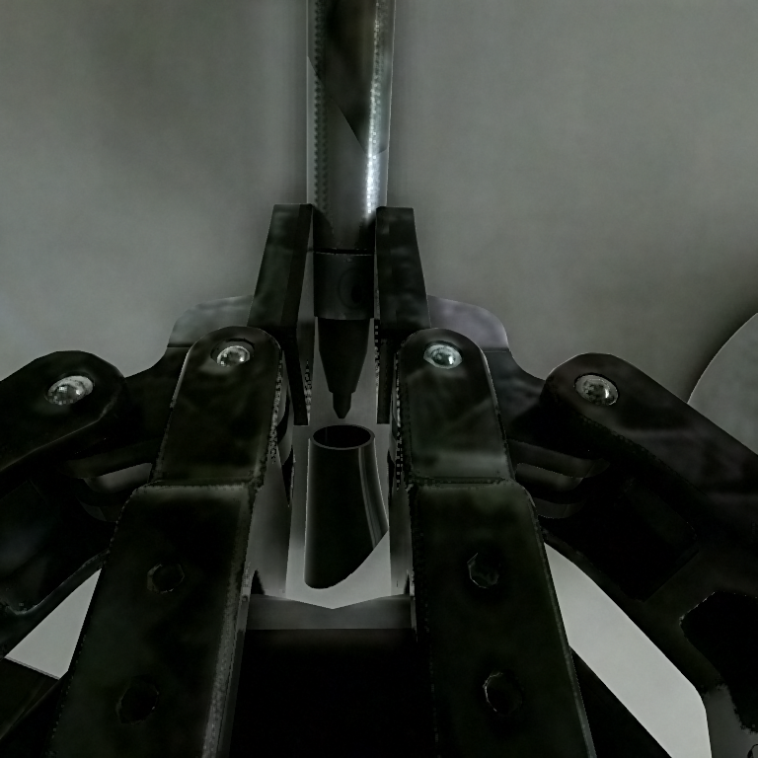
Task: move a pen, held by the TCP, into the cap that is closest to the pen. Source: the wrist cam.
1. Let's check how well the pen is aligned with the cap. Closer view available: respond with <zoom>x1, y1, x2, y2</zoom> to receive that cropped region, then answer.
<zoom>250, 270, 480, 500</zoom>
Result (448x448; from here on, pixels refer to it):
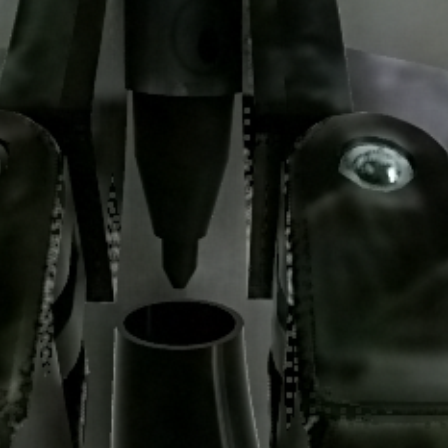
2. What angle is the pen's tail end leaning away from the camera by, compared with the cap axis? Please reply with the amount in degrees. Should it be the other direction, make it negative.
-1
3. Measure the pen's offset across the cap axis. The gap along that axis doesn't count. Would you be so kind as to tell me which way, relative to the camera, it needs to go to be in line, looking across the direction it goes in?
Away from the camera
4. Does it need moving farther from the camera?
Yes.
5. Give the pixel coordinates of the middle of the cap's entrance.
(179, 322)
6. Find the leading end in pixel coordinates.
(179, 288)
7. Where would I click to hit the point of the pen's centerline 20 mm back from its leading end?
(183, 115)
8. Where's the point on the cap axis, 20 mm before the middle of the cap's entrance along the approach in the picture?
(180, 163)
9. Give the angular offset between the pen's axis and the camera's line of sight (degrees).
67
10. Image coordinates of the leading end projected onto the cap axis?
(180, 266)
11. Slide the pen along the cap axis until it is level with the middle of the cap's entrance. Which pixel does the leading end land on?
(178, 348)
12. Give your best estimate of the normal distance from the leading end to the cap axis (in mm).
7.5
